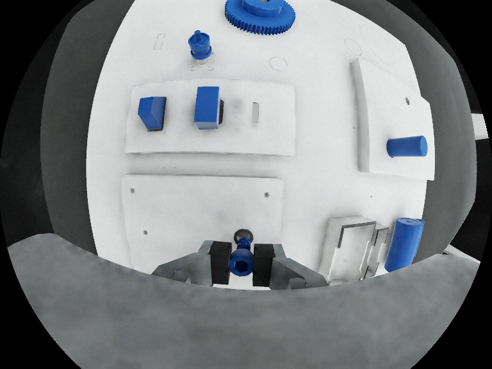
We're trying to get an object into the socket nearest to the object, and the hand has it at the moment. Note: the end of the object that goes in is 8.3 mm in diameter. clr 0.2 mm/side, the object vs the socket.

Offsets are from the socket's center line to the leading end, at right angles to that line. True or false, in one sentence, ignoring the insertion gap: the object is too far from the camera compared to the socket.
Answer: True, it is too far from the camera.

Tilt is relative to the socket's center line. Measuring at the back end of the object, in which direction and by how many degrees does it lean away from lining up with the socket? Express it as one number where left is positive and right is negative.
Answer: +8°

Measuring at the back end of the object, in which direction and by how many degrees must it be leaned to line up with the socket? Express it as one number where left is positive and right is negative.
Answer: -8°

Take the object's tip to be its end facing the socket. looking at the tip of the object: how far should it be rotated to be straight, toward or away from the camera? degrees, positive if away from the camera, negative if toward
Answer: -3°

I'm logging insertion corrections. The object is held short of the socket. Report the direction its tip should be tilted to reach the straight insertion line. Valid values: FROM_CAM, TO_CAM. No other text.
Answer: TO_CAM
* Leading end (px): [244, 242]
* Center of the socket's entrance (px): [243, 237]
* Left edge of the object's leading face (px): [237, 243]
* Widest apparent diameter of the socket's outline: 13 px
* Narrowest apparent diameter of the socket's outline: 12 px
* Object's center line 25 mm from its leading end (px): [241, 262]
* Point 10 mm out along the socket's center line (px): [244, 244]
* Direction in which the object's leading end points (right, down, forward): [0.04, -0.08, 1.00]
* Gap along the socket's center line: 3.3 mm
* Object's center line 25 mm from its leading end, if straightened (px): [248, 263]
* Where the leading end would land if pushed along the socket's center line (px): [243, 240]
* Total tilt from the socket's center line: 8 deg
